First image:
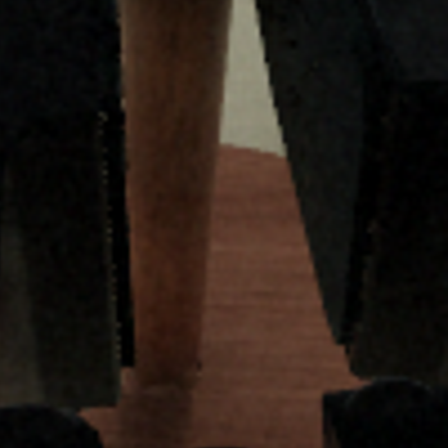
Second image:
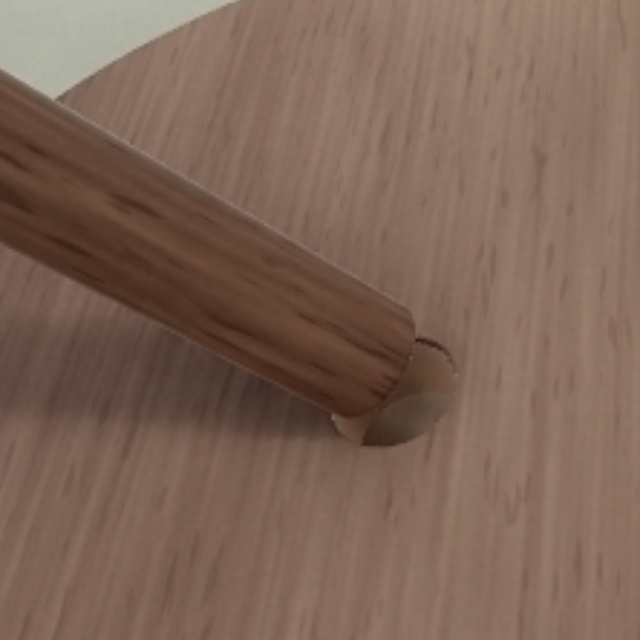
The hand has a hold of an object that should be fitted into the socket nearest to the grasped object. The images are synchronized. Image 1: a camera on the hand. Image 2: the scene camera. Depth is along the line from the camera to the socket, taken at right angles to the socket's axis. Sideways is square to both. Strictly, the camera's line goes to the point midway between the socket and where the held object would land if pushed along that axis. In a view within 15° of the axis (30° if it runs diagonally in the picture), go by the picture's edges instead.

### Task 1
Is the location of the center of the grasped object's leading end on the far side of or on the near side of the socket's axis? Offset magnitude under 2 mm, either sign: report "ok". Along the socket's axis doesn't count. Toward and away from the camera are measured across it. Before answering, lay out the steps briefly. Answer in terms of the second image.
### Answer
The second image: bottom at [377, 363], socket at [391, 388]
The first image: bottom at [168, 342], socket at [165, 366]
Let g be the gap along the axis, d the offset away from the second image's camera, and s the offset to the right in the second image
s ≈ -0.1 mm
In the second image it looks 2.7 mm out along the axis: 0.63 g + 0.77 d = 2.7
In the first image it looks 3.9 mm out along the axis: 0.73 g - 0.31 d + 0.61 s = 3.9
Solving: g = 5.1 mm, d = -0.7 mm
Final answer: ok
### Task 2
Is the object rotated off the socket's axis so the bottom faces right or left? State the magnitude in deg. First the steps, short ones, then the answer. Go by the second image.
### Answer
Bottom at [377, 363]
30 mm back along its center line: [94, 209]
If it were straight, that would be at [262, 138]
The difference has a component of 189.7 px left
At about 12.84 px/mm, that's 189.7 / 12.84 = 14.8 mm
Its top leans asin(14.8 / 30) = 30° that way, so its bottom points right
Final answer: right, 30°
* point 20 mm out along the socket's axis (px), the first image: [164, 273]
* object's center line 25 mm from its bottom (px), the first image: [169, 299]
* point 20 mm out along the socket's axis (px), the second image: [324, 256]
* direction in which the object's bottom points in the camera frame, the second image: [0.70, 0.46, 0.55]
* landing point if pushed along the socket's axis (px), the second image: [392, 393]
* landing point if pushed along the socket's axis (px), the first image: [168, 365]
